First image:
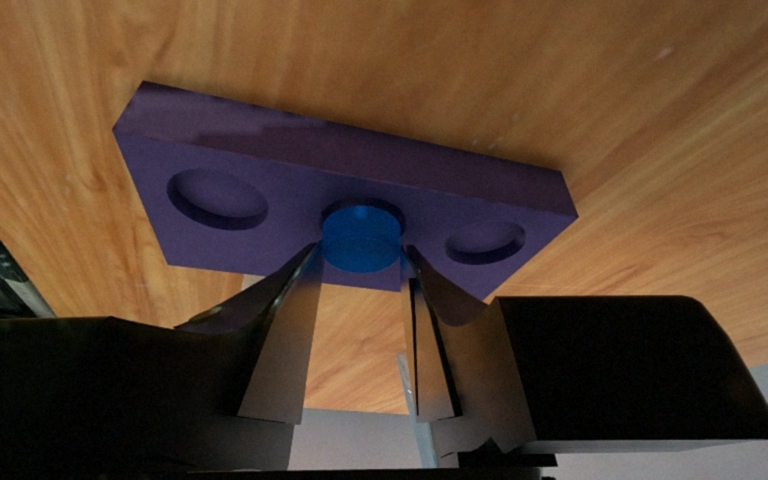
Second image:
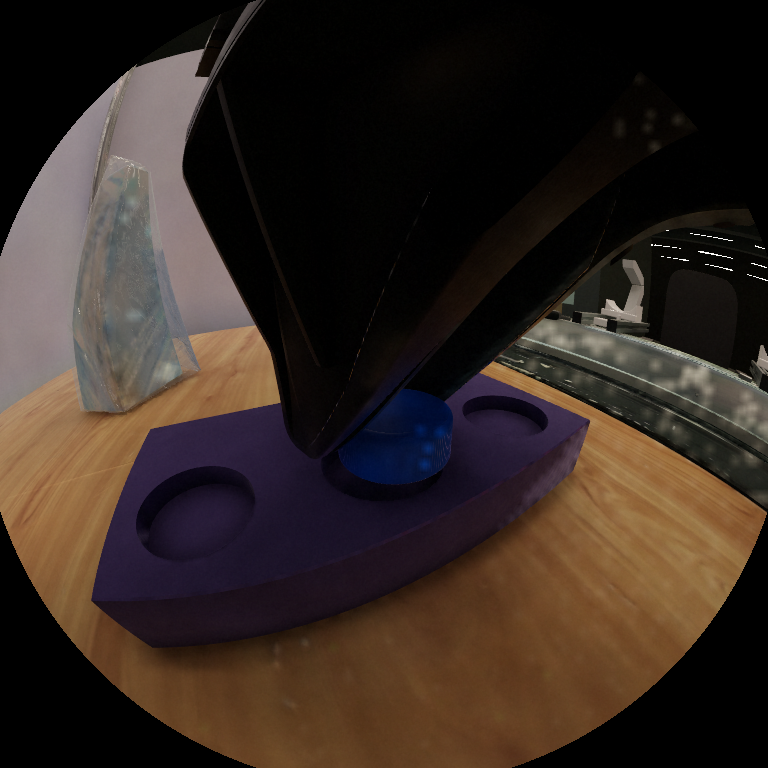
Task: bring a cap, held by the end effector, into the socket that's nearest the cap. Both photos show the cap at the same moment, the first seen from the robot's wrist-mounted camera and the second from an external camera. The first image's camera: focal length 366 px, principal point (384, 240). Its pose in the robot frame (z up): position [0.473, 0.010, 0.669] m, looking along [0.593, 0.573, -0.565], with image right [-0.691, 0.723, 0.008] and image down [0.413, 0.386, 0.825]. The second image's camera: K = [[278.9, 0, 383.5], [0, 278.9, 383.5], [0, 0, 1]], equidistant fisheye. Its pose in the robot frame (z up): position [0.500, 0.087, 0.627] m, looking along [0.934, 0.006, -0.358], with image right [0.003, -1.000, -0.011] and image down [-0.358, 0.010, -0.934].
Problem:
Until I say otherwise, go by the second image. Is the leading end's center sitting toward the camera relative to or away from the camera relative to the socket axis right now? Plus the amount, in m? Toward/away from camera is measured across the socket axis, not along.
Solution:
Toward, 0.0035 m
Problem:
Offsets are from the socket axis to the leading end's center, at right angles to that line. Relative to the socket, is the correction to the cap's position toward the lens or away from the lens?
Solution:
Away from the lens
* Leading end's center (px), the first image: (361, 230)
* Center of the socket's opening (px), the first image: (362, 225)
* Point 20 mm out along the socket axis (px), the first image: (361, 267)
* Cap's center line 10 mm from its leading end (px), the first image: (361, 251)
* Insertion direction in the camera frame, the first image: [-0.01, -0.83, 0.57]
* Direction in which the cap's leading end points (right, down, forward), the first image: [-0.02, -0.83, 0.56]
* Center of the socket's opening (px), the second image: (382, 457)
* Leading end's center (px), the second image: (394, 447)
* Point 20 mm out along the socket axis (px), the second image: (381, 395)
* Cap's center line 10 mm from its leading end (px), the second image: (394, 415)
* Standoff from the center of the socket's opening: 0.0059 m
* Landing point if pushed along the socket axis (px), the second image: (394, 465)
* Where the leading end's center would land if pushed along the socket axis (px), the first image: (362, 218)
